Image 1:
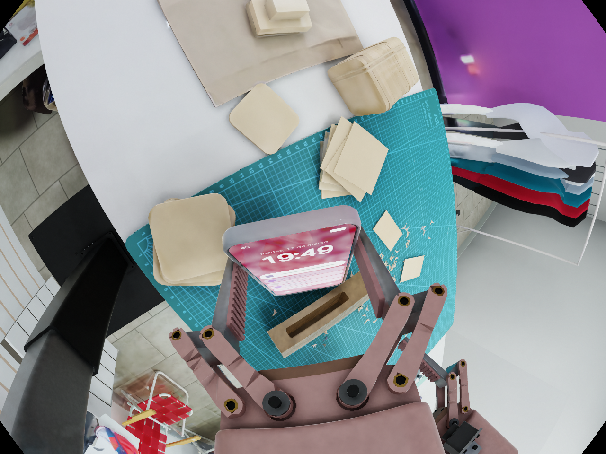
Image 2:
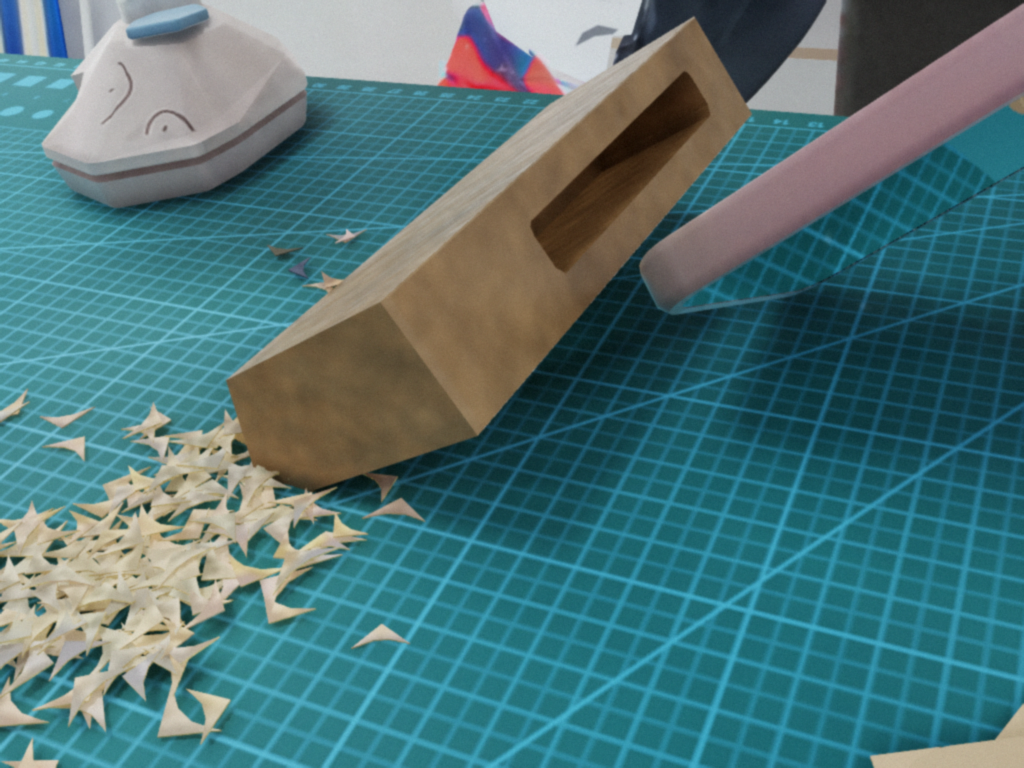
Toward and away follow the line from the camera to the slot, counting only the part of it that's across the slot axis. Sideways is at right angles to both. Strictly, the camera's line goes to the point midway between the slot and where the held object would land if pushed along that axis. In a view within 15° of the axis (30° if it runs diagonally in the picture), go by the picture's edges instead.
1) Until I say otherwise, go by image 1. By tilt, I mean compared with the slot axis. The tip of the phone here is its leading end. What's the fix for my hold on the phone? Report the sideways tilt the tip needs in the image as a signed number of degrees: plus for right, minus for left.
-4°
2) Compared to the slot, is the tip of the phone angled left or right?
Right.
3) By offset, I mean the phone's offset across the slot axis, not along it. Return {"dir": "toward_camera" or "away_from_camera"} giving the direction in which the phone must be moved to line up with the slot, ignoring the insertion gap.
{"dir": "toward_camera"}
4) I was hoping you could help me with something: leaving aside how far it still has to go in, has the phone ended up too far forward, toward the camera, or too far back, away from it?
back
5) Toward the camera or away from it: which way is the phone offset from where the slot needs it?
Away
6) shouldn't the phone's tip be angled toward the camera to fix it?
yes
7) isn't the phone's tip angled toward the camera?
no
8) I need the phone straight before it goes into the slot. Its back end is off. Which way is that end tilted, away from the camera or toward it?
Toward the camera.
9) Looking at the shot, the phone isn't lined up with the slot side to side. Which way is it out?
Left
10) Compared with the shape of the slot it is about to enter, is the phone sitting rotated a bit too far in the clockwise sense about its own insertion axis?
Yes
